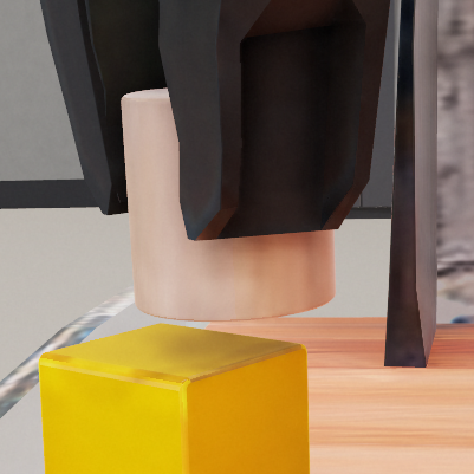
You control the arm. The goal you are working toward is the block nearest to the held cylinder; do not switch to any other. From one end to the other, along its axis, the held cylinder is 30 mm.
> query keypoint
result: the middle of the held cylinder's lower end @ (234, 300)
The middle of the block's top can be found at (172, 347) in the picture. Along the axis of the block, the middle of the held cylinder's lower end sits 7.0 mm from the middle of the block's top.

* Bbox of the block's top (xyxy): [35, 320, 309, 380]
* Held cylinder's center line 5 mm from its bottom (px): (233, 266)
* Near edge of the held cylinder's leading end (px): (238, 322)
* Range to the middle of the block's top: 21.1 cm
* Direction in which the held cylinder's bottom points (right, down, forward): [0.06, 0.96, 0.27]
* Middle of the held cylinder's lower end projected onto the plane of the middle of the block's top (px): (236, 347)
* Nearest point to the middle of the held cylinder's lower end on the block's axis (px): (170, 300)
